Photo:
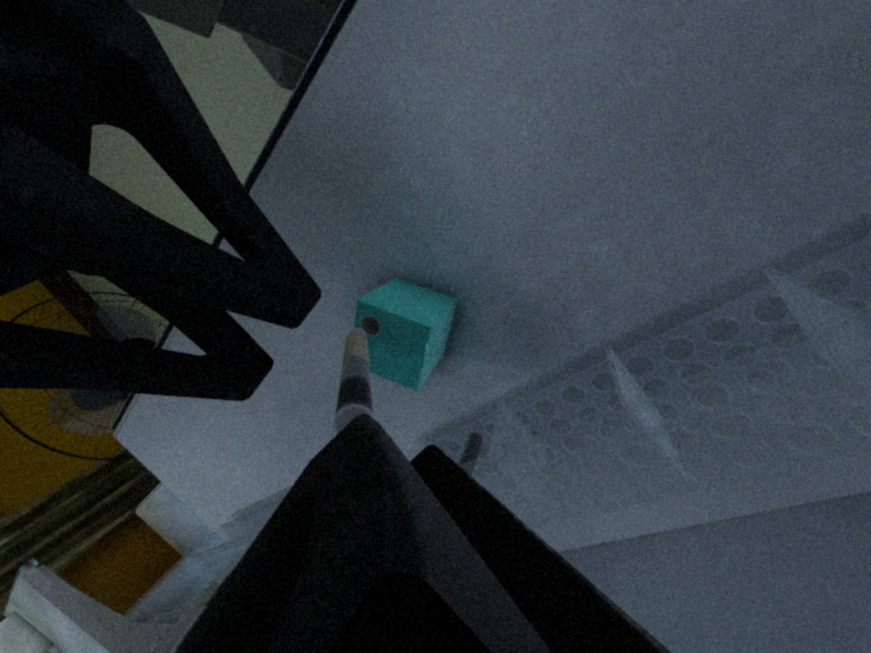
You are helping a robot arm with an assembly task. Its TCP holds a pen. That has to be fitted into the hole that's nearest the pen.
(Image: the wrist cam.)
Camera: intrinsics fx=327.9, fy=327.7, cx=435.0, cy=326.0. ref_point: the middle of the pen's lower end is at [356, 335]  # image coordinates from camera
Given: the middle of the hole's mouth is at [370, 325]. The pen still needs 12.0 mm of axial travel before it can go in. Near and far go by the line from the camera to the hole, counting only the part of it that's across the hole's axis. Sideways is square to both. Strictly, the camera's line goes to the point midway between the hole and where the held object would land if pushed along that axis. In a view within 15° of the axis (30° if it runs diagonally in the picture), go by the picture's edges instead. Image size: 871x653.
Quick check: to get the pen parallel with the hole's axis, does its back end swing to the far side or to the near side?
far side
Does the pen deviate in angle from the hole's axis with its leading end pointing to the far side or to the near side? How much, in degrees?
32° to the far side
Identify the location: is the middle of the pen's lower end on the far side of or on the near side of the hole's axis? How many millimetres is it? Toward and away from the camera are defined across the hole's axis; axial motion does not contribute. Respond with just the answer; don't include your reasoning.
0.7 mm to the far side
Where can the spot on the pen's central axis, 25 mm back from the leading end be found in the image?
[356, 352]
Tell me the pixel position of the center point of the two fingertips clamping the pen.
[378, 454]
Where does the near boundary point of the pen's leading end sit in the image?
[363, 329]
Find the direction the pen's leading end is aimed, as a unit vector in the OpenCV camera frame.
[-0.22, -0.25, 0.94]
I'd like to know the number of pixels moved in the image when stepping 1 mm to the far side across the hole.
1.5
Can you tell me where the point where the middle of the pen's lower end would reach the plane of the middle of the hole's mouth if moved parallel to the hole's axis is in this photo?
[369, 326]
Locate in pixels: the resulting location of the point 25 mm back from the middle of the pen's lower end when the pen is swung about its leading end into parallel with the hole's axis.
[324, 359]
